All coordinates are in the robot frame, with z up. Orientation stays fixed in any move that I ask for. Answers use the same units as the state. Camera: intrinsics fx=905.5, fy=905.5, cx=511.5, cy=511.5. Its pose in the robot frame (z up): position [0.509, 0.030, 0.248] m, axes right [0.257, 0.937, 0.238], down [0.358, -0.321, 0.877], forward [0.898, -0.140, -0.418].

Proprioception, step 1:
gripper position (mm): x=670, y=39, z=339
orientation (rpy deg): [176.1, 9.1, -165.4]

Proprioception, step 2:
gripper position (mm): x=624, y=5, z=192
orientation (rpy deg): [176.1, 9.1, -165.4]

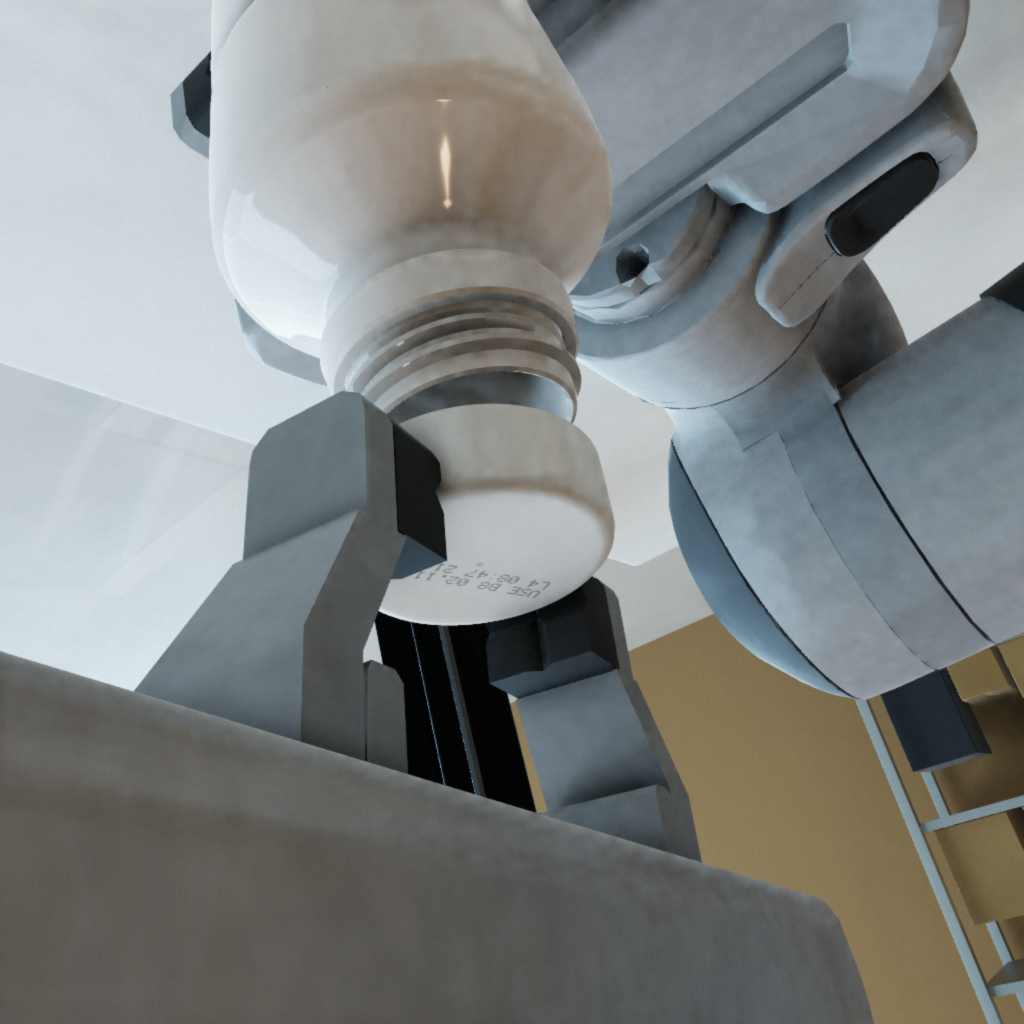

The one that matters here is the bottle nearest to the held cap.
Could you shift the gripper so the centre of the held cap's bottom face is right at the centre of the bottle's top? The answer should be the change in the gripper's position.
x=0, y=2, z=-9

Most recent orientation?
[176.1, 9.1, -165.4]
